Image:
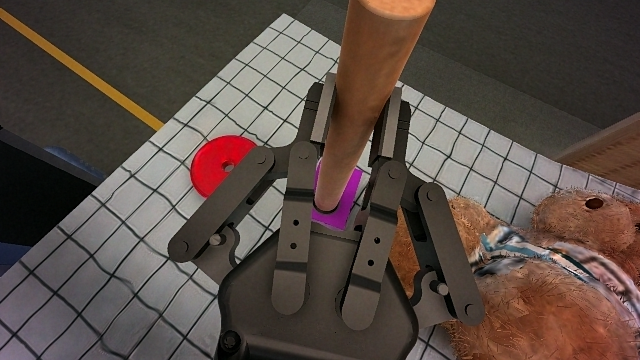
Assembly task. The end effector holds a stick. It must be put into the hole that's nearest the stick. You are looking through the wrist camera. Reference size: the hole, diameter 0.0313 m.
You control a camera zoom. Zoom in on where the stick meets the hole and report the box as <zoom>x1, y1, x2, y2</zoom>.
<zoom>260, 140, 360, 240</zoom>
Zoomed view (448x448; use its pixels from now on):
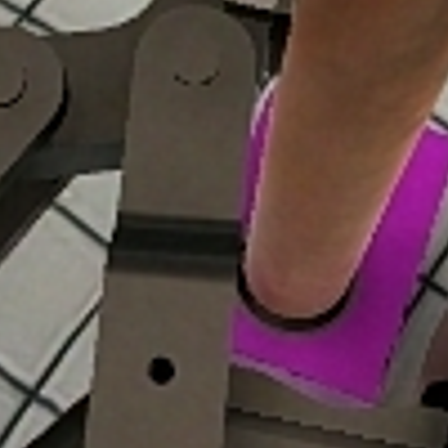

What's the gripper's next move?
It's lined up and straight, so push it straight in.

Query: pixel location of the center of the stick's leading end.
(296, 268)

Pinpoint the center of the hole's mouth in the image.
(295, 273)

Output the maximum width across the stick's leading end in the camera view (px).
106 px

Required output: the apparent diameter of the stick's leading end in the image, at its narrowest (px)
101 px

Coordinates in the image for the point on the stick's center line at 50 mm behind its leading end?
(318, 202)

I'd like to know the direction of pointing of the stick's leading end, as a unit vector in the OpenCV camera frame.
[-0.07, 0.36, 0.93]

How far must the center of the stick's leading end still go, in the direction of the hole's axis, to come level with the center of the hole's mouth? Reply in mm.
Hard to tell from this far: probably 0 to 9 mm. A closer look would help.

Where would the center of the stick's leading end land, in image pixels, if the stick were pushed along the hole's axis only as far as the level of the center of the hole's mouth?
(295, 271)

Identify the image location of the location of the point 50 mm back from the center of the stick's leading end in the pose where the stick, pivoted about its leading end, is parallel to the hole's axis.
(315, 200)
